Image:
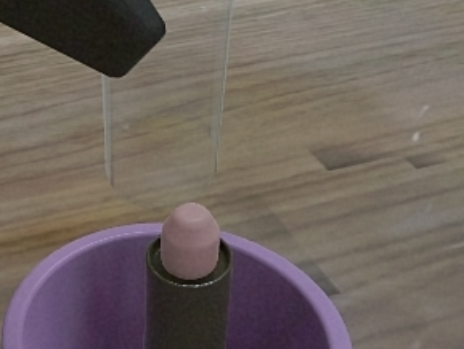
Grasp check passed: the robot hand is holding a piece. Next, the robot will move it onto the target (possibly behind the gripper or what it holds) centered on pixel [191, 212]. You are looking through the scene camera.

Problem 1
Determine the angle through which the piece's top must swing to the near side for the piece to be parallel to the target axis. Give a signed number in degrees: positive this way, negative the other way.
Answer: -20

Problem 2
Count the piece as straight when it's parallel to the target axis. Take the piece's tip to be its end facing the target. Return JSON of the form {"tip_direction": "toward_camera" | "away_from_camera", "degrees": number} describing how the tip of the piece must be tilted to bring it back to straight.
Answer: {"tip_direction": "toward_camera", "degrees": 20}

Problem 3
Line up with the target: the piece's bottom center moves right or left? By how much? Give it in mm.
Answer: right, 5.6 mm

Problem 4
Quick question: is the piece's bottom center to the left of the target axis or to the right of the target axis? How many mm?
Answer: left, 5.6 mm

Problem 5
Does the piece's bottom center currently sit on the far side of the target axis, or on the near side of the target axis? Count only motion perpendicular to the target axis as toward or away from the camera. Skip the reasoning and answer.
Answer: far side

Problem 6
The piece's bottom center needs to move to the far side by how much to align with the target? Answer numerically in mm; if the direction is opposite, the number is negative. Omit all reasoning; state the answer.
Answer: -5.5

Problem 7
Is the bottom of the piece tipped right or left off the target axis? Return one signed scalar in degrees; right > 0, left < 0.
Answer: 0
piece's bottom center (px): (161, 160)
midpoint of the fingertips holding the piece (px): (192, 11)
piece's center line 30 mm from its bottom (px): (163, 48)
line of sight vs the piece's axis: 34 degrees
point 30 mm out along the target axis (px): (198, 61)
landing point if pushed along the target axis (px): (160, 190)
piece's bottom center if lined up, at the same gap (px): (193, 181)
